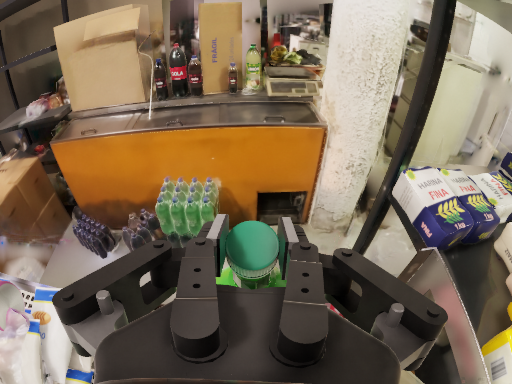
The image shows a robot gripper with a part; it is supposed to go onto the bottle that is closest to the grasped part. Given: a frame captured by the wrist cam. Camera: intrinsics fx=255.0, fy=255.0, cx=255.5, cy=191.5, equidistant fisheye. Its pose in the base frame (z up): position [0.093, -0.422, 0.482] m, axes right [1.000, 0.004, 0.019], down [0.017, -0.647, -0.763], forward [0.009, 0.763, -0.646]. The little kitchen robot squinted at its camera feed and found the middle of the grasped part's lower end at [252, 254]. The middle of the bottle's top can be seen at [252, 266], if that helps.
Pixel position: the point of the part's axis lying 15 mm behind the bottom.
[252, 244]
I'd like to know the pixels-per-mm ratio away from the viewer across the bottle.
1.3
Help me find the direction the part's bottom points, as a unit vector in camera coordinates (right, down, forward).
[-0.03, 0.56, 0.83]
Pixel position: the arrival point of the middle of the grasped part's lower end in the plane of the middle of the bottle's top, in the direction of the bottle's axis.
[251, 265]
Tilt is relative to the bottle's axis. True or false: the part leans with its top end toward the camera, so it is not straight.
True
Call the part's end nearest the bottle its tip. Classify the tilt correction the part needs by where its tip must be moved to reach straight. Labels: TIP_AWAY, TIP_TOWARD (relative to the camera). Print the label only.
TIP_TOWARD
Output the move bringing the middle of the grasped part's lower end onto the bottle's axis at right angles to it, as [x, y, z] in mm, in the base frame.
[0.3, -0.4, 0.0]
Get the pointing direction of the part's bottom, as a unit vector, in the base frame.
[-0.01, 0.27, -0.96]
